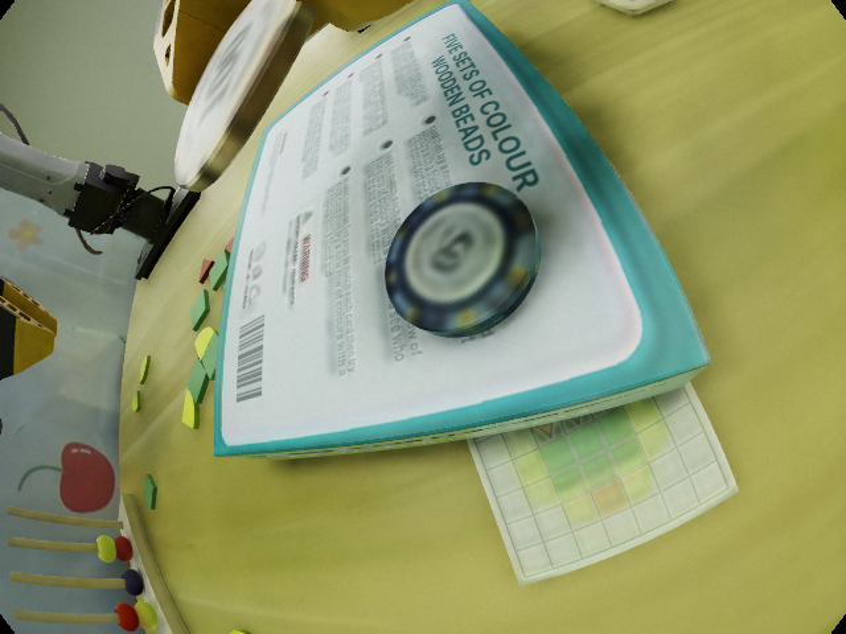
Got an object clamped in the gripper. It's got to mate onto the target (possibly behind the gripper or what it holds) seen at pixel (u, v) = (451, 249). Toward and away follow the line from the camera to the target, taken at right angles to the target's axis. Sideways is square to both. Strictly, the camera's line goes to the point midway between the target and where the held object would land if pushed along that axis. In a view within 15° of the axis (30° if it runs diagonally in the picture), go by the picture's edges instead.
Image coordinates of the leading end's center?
(241, 76)
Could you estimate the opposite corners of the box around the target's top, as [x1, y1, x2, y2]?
[383, 180, 534, 331]
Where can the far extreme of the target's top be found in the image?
(409, 210)
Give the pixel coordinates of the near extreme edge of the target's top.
(507, 302)
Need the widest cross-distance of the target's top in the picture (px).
170 px
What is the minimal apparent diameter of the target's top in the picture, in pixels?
132 px
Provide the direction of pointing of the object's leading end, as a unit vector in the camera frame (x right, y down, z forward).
[0.58, 0.05, 0.81]
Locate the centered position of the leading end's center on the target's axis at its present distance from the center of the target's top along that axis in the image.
(252, 74)
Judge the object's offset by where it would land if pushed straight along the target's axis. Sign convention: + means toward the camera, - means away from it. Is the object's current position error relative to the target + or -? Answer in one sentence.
The error is -.
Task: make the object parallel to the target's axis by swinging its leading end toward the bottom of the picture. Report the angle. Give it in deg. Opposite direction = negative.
12
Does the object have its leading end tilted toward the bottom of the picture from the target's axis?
No
